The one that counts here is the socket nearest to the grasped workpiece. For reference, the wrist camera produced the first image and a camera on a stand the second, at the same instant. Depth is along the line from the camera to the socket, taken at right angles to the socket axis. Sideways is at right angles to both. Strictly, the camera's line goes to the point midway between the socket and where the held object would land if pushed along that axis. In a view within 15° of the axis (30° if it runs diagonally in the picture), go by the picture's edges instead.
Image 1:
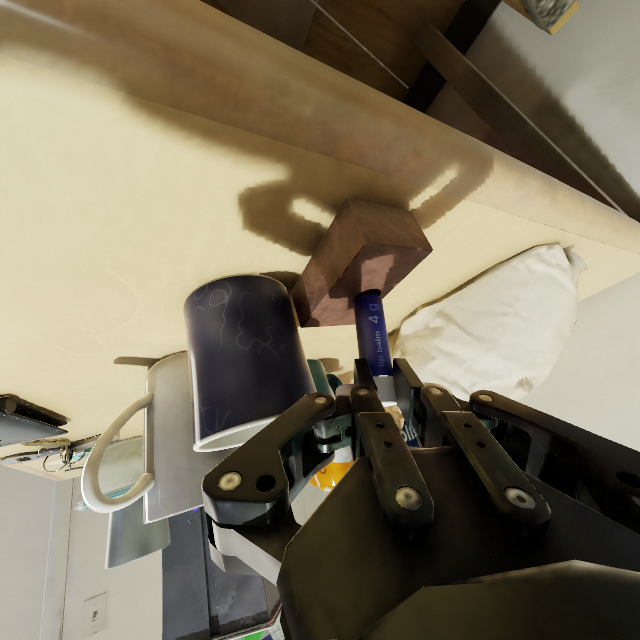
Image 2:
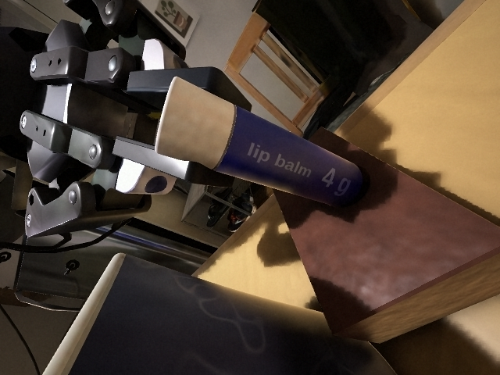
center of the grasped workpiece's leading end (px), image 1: (367, 301)
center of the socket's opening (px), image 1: (366, 297)
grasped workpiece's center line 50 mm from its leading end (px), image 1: (377, 375)
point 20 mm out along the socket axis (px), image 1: (377, 323)
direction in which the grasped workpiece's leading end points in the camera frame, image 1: [-0.05, -0.91, 0.40]
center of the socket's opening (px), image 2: (343, 185)
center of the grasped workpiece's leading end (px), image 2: (339, 183)
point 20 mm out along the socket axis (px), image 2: (314, 160)
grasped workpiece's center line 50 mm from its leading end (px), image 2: (228, 140)
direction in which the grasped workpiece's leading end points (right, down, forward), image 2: [0.86, 0.24, 0.44]
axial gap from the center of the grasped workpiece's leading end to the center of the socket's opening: 2.9 mm
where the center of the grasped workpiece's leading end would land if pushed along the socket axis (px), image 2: (343, 187)
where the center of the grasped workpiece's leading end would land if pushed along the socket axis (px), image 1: (366, 297)
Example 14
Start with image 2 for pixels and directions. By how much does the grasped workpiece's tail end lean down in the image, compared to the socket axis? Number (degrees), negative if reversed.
+12
